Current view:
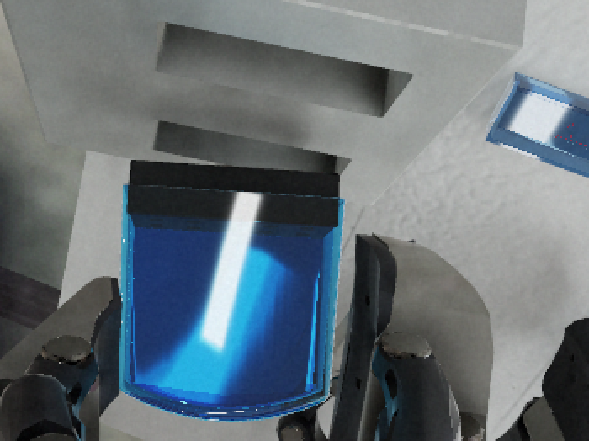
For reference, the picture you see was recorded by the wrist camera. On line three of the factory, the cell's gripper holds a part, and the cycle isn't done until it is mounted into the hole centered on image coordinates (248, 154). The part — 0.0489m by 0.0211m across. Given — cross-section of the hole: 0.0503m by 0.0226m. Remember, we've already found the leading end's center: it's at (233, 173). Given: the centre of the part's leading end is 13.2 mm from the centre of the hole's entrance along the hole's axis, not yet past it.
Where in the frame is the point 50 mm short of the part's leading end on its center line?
(222, 394)
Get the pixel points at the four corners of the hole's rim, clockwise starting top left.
(153, 118), (352, 158), (332, 185), (152, 150)
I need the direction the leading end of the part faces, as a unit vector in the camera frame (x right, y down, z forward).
[0.05, -0.98, 0.19]
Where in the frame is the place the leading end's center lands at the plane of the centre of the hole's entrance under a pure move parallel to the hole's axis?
(243, 121)
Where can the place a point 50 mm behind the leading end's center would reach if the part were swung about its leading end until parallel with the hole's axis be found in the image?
(194, 390)
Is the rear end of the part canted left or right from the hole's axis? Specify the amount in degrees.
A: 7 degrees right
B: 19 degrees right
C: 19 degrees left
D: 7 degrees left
A
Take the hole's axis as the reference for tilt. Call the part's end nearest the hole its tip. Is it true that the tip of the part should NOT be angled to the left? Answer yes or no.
yes
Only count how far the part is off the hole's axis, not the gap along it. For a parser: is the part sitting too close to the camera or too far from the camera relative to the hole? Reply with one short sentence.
It is too close to the camera.
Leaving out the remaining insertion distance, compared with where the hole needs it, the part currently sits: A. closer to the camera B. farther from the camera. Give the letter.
A
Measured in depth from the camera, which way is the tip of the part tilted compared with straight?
Toward the camera
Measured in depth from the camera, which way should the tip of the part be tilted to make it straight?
Away from the camera
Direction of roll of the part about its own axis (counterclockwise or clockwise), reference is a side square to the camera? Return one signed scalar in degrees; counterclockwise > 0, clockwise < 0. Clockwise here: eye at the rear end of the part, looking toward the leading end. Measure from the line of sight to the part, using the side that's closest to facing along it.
-3
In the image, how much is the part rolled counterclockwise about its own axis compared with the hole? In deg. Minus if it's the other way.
2
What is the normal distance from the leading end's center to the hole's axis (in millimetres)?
21.4 mm
